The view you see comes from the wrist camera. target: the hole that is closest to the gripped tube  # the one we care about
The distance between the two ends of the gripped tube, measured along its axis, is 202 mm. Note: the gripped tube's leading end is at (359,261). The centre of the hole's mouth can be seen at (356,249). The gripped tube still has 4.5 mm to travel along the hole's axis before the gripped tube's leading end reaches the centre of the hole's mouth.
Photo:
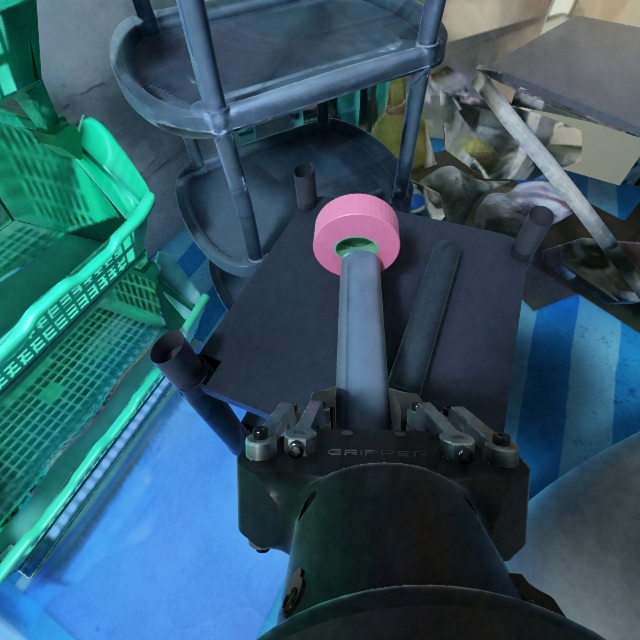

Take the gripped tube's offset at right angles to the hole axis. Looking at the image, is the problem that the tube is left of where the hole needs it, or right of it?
It's right of it.
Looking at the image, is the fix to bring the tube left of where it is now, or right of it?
The fix is to bring it left.
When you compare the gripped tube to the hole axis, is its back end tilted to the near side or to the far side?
Near side
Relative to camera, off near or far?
Far
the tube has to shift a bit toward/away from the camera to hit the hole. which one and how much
toward, 10.4 mm
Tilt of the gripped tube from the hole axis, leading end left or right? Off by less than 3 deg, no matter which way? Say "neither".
neither
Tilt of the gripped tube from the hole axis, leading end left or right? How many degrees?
1 deg left
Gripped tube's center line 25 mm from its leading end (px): (360,280)
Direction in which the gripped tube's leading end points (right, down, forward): [0.07, -0.72, 0.69]
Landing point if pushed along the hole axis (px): (359,257)
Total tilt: 9 deg
